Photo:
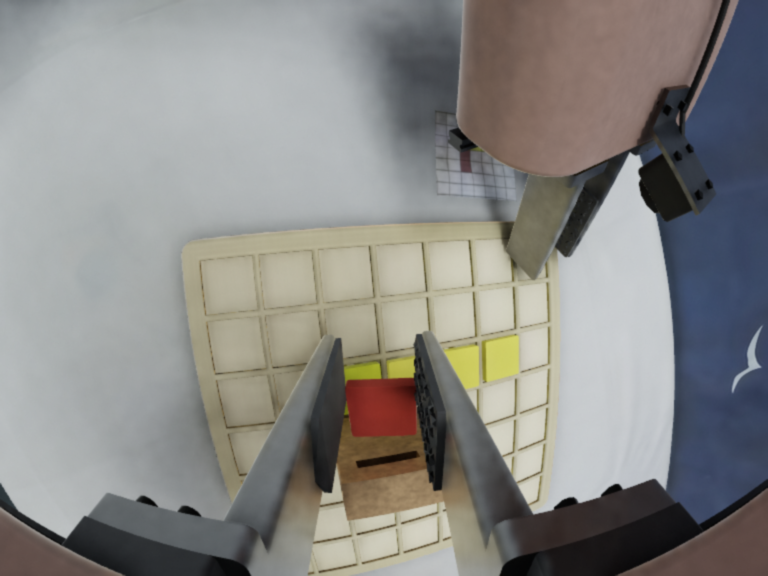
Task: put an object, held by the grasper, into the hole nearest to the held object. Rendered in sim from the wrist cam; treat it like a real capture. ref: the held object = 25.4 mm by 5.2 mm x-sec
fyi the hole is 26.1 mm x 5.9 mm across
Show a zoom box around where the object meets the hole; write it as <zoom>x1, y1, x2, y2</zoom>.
<zoom>340, 350, 510, 520</zoom>
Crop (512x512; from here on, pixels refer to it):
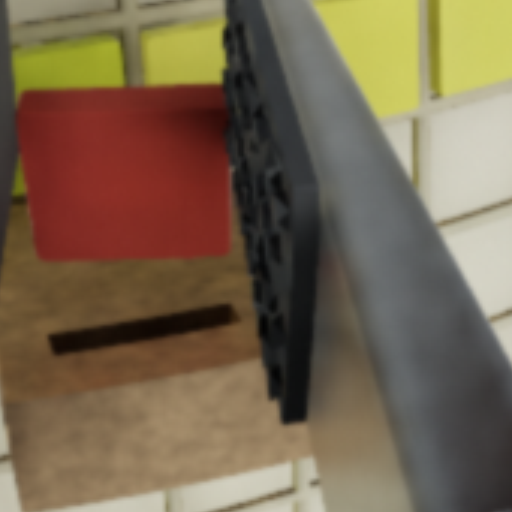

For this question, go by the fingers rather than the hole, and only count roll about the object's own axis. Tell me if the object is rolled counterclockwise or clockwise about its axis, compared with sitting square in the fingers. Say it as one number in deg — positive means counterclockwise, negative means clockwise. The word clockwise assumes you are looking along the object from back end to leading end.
-2

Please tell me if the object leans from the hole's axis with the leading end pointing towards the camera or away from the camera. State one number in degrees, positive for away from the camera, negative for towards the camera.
19

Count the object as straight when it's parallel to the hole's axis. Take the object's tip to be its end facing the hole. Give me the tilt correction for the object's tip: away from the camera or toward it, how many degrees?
Toward the camera, 19°

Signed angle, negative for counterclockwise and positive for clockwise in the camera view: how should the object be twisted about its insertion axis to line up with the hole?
-14°

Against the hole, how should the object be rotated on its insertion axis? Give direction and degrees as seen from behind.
Anticlockwise 14°

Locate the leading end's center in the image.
[133, 247]

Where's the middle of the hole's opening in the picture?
[144, 329]

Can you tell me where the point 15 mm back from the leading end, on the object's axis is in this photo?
[126, 164]

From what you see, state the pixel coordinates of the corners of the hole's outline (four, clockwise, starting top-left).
[47, 334], [230, 302], [242, 321], [53, 355]

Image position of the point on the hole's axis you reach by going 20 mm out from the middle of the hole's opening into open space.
[133, 200]

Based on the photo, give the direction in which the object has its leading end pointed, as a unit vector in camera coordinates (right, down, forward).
[0.06, 0.92, 0.38]

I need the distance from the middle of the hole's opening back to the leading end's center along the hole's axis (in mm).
13

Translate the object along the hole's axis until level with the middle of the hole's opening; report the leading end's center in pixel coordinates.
[141, 329]

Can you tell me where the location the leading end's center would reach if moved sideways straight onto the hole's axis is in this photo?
[137, 247]

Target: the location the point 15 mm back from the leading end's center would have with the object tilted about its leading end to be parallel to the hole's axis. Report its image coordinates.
[124, 144]
